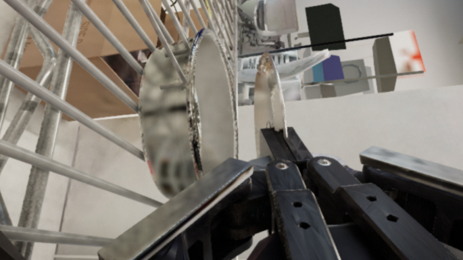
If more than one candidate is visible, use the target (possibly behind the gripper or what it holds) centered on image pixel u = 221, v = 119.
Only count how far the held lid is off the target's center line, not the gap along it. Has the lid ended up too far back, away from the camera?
Yes

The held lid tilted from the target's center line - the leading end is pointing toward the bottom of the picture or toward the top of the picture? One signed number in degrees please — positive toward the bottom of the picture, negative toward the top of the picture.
-1.0

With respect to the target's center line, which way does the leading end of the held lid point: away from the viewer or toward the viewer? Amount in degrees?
toward, 14.2°

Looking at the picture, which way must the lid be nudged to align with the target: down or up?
Up

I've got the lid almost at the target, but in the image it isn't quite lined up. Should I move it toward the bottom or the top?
top
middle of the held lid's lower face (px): [263, 136]
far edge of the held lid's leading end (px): [254, 135]
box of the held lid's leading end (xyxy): [253, 64, 277, 210]
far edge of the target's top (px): [237, 119]
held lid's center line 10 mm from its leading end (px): [280, 135]
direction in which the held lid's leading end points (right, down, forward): [-1.00, 0.06, 0.01]

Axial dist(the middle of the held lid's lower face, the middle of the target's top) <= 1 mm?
no
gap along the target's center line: 20.2 mm
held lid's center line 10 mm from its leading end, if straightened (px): [280, 135]
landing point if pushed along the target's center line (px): [229, 138]
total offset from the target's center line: 22.8 mm
